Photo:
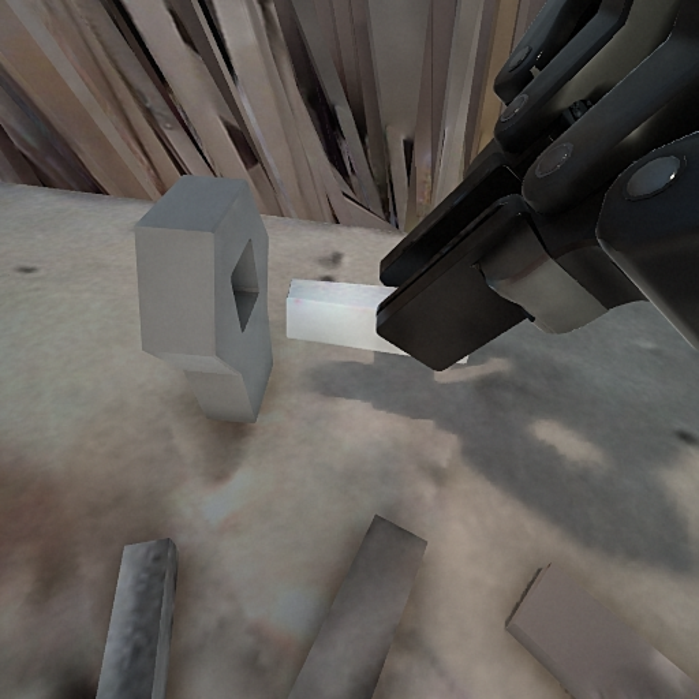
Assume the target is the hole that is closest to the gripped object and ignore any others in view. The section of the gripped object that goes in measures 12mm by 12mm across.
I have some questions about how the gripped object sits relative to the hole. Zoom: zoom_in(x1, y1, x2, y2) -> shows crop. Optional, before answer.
zoom_in(180, 200, 400, 420)
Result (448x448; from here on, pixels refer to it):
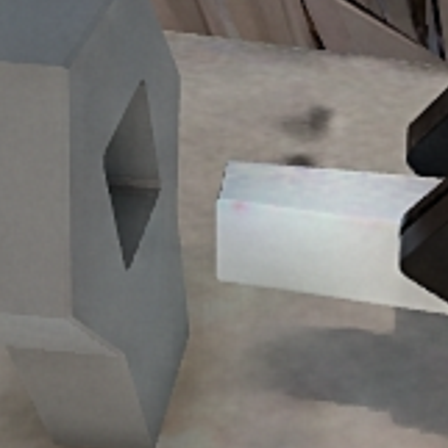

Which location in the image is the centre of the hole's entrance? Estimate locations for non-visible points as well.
[135, 175]

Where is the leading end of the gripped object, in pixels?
[217, 219]

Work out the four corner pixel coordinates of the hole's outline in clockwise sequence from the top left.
[144, 74], [161, 189], [126, 275], [101, 156]

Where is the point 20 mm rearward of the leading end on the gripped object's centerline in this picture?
[378, 237]

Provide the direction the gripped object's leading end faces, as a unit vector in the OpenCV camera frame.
[-0.99, -0.11, 0.00]

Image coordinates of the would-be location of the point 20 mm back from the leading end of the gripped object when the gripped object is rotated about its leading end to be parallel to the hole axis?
[379, 233]

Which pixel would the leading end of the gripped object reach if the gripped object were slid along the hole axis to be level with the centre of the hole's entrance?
[142, 212]

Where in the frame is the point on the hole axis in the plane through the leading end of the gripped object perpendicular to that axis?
[214, 181]

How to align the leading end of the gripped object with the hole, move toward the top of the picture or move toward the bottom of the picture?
Up

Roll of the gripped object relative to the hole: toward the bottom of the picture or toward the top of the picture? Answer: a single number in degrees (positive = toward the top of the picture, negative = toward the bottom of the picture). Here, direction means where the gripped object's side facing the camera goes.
10.5

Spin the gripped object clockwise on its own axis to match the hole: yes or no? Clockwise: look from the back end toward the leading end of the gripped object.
No

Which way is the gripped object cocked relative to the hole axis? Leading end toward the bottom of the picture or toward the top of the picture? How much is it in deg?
Up, 1.3°

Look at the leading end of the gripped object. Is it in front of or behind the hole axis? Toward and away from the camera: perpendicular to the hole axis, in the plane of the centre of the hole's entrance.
Behind
